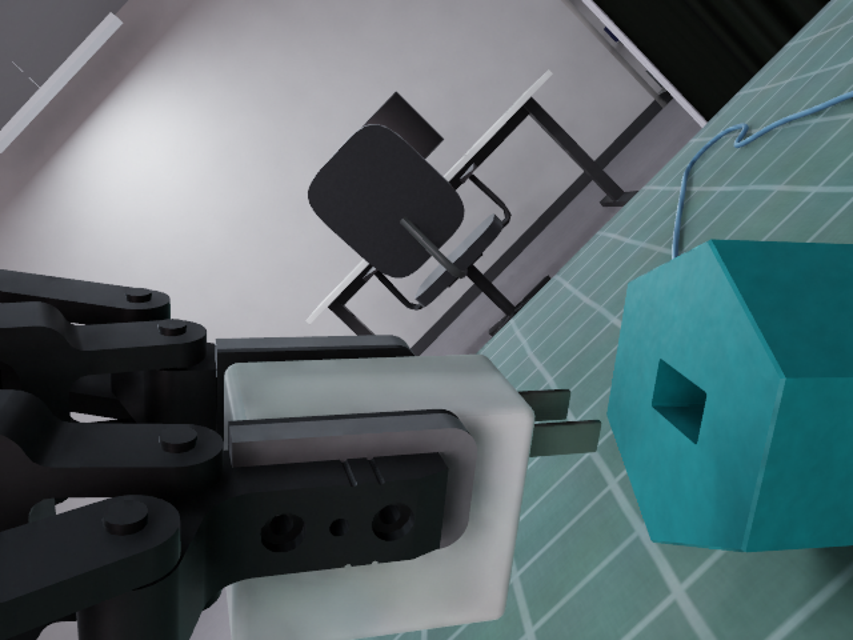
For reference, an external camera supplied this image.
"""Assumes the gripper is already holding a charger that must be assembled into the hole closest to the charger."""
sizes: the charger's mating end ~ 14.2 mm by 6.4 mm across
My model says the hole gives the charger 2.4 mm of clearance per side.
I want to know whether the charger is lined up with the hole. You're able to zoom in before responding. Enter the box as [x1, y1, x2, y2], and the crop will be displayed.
[423, 210, 853, 640]
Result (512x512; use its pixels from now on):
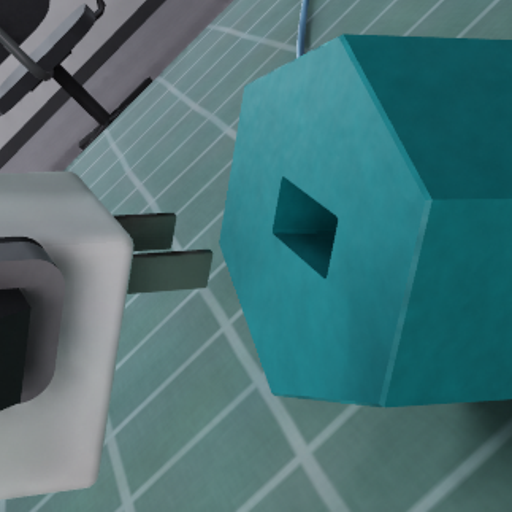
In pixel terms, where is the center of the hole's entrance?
[303, 225]
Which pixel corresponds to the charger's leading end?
[190, 249]
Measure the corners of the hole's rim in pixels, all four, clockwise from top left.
[282, 175], [338, 217], [326, 280], [271, 232]
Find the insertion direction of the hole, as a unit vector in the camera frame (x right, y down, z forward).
[0.97, 0.01, 0.24]
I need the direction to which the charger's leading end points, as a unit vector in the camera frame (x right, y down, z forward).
[0.95, -0.02, 0.30]
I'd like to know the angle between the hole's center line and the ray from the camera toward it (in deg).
60°
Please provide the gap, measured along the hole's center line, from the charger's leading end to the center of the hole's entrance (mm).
24 mm
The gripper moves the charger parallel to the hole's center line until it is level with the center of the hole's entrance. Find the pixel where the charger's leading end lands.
[324, 246]
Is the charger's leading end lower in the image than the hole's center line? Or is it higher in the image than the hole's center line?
Lower
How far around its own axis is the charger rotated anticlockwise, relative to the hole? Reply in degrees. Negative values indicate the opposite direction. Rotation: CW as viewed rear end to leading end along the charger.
-3
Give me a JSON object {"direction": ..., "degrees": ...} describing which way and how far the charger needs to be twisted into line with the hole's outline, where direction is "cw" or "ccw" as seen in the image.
{"direction": "ccw", "degrees": 3}
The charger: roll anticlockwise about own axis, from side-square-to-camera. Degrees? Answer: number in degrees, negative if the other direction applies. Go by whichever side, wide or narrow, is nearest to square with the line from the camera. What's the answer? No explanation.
-30
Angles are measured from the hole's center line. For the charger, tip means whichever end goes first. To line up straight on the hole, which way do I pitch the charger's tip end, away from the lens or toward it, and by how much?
Toward the lens, 3°
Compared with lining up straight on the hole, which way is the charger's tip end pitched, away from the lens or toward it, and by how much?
Away from the lens, 3°
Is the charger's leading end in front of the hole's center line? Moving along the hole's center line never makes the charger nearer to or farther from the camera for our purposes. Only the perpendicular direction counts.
Yes
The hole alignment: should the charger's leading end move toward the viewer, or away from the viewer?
Away
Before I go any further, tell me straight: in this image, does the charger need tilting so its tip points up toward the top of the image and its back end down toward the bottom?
No
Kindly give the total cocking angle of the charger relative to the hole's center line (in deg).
4°
